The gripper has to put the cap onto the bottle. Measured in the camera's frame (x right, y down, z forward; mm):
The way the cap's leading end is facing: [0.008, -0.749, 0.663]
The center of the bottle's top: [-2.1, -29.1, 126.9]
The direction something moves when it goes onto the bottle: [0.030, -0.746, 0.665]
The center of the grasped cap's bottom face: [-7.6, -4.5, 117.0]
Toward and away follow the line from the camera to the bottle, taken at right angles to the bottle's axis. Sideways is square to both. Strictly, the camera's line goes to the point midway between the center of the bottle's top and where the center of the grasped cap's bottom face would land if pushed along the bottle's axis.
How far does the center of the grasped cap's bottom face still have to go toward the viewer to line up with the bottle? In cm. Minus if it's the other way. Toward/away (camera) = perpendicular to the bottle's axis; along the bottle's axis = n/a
0.9

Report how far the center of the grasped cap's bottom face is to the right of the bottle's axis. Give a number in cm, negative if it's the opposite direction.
-0.4

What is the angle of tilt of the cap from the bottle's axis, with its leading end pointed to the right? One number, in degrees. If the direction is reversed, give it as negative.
-1
